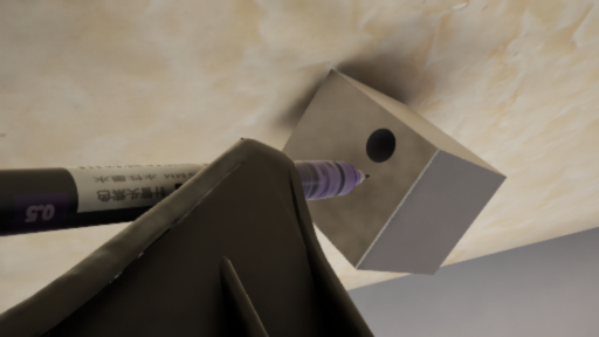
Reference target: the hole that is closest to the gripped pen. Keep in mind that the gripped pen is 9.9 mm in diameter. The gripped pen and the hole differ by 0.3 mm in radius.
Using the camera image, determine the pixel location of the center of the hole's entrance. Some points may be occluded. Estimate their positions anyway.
[380, 145]
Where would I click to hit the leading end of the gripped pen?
[368, 176]
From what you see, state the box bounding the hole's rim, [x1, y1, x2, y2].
[366, 128, 395, 162]
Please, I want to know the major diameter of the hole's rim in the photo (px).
35
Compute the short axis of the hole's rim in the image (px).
28
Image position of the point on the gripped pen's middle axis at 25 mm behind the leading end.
[322, 179]
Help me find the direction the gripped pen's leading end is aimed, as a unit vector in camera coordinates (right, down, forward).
[0.59, -0.02, 0.81]
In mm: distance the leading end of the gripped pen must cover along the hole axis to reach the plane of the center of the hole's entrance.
2.3 mm
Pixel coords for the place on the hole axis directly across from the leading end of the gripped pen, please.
[376, 143]
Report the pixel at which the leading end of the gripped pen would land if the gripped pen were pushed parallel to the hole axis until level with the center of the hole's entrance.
[373, 177]
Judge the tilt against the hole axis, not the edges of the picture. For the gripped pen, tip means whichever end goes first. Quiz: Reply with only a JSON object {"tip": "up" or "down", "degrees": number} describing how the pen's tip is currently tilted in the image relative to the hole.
{"tip": "up", "degrees": 9}
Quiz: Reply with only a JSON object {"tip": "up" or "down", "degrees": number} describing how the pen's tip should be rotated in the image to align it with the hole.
{"tip": "down", "degrees": 9}
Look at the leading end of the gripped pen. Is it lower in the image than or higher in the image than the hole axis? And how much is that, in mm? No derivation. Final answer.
9.7 mm lower
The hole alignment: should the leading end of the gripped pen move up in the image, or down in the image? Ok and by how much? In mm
9.7 mm up
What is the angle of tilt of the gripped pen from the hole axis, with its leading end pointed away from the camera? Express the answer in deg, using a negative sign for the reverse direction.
+9
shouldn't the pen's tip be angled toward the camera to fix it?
yes
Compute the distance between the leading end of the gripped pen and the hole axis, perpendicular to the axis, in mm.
9.8
